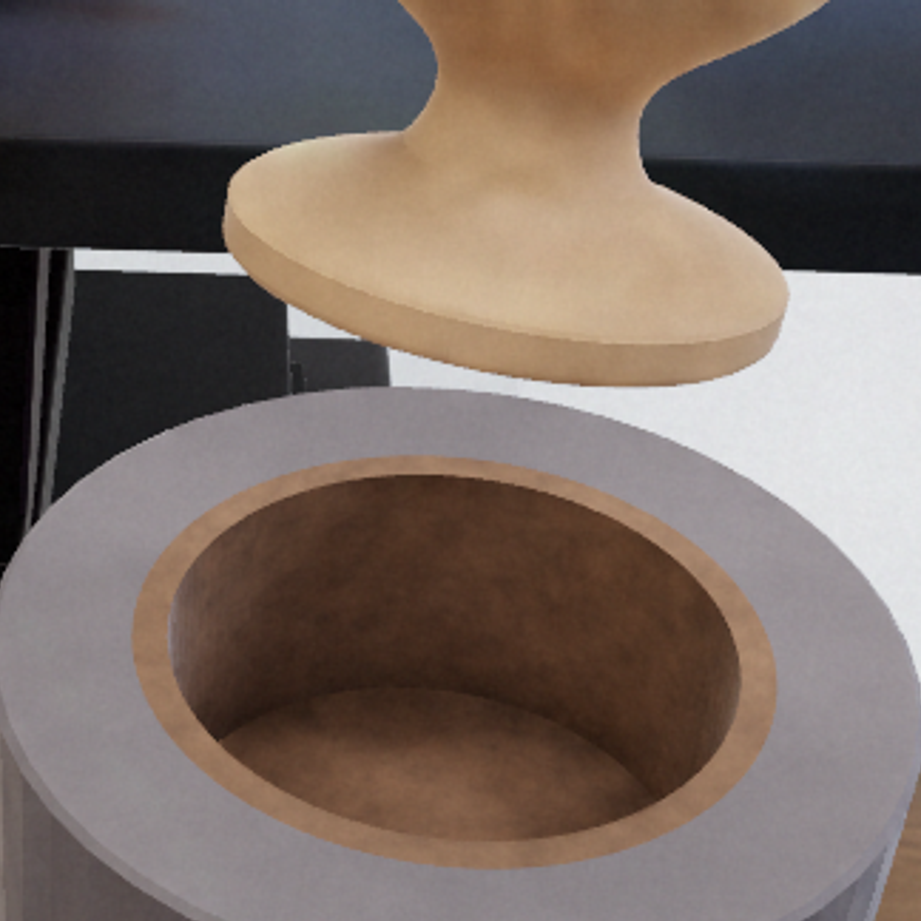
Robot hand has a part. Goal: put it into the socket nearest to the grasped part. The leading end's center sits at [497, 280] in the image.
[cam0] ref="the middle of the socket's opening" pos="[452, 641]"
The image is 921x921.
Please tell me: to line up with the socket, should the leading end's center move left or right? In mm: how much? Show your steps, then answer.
Leading end at [497, 280], socket at [452, 641]
Gap along the axis ≈ 34.3 mm
Pushed straight in, it lands at [449, 642]
Its miss has a component of 2.8 px left
Scale that way ≈ 12.27 px/mm
Offset = 2.8 / 12.27 = 0.2 mm
Final answer: right, 0.2 mm
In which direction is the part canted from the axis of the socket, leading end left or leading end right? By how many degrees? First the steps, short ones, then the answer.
Leading end at [497, 280]
10 mm back along its center line: [527, 147]
If it were straight, that would be at [514, 157]
The difference has a component of 11.7 px right
At about 14.25 px/mm, that's 11.7 / 14.25 = 0.8 mm
Its top leans asin(0.8 / 10) = 5° that way, so its leading end points left
Final answer: left, 5°
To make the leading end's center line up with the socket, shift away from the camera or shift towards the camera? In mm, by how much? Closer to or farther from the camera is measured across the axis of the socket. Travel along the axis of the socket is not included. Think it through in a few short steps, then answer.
Leading end at [497, 280], socket at [452, 641]
Gap along the axis ≈ 34.3 mm
Pushed straight in, it lands at [449, 642]
Its miss has a component of 1.1 px towards the camera
Scale that way ≈ 7.69 px/mm
Offset = 1.1 / 7.69 = 0.1 mm
Final answer: away, 0.1 mm
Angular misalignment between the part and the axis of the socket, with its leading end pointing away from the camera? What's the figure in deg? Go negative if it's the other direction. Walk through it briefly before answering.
Leading end at [497, 280]
10 mm back along its center line: [527, 147]
If it were straight, that would be at [514, 157]
The difference has a component of 14.8 px away from the camera
At about 6.79 px/mm, that's 14.8 / 6.79 = 2.2 mm
Its top leans asin(2.2 / 10) = 13° that way, so its leading end points towards the camera
Final answer: -13
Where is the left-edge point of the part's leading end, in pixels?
[223, 226]
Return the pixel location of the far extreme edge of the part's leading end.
[504, 199]
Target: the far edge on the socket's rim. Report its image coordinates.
[474, 477]
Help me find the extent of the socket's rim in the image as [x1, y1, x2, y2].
[168, 474, 741, 841]
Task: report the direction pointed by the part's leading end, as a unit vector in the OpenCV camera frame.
[-0.15, 0.87, 0.48]
